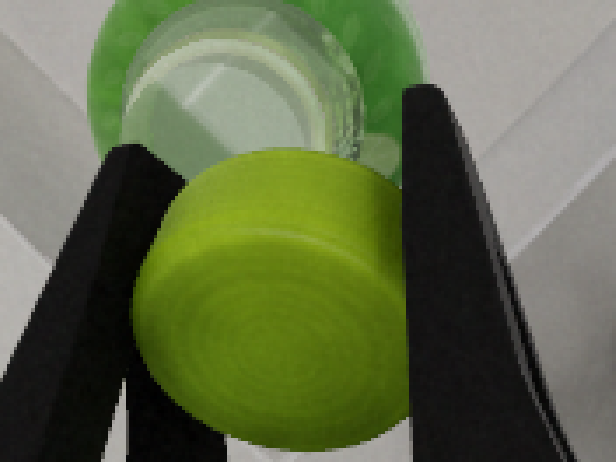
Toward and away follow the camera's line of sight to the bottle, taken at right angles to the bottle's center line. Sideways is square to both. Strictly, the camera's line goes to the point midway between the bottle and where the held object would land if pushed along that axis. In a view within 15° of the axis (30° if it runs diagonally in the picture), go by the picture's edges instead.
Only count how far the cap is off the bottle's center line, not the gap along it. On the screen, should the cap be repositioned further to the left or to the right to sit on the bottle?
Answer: It should be repositioned further to the left.
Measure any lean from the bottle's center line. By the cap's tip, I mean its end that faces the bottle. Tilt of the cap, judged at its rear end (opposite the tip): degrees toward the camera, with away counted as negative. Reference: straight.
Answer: -19°
